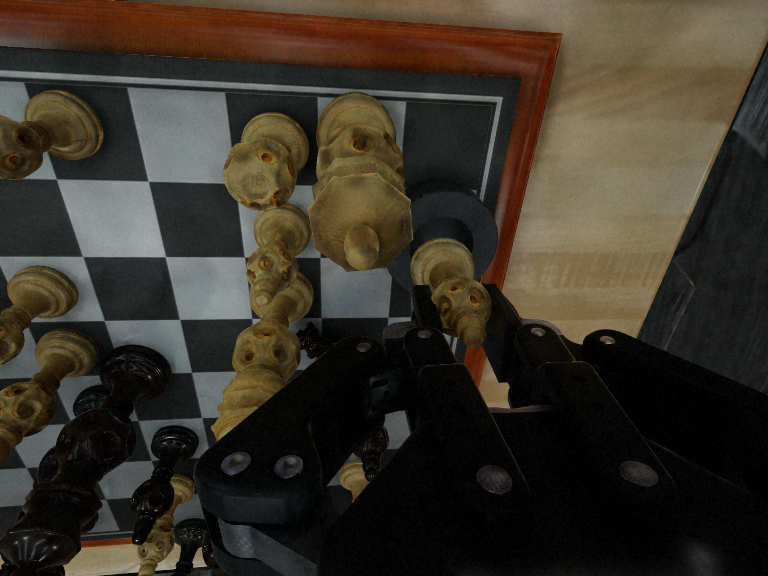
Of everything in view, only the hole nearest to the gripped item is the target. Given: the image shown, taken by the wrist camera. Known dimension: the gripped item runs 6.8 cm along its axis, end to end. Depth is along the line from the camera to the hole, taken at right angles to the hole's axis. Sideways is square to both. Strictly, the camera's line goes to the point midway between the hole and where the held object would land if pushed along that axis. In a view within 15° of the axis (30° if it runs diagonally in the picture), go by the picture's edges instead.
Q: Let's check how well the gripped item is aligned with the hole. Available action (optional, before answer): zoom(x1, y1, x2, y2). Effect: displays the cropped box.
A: zoom(280, 190, 540, 450)
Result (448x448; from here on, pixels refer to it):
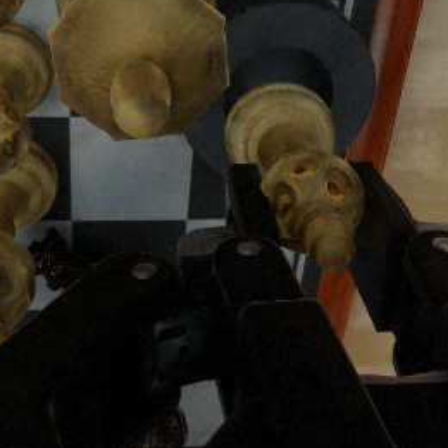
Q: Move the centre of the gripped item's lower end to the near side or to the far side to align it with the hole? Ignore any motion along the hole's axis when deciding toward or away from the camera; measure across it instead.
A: Far side
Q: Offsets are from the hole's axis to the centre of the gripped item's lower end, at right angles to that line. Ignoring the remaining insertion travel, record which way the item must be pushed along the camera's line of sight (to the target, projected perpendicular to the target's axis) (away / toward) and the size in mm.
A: Away, 4 mm
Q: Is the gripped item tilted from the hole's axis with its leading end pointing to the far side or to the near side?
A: Far side
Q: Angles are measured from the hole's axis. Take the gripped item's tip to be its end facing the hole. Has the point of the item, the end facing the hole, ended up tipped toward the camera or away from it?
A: Away from it
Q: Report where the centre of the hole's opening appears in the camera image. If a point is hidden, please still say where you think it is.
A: (277, 99)
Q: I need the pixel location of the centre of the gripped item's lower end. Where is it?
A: (277, 132)
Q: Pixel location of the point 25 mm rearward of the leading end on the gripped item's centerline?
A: (294, 169)
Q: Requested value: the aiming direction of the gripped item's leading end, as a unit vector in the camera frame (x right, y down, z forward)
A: [-0.04, -0.38, 0.92]
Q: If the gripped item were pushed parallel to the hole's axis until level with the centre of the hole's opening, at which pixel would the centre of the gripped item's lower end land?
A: (260, 95)
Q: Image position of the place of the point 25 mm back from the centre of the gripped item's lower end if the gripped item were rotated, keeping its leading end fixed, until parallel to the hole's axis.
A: (300, 183)
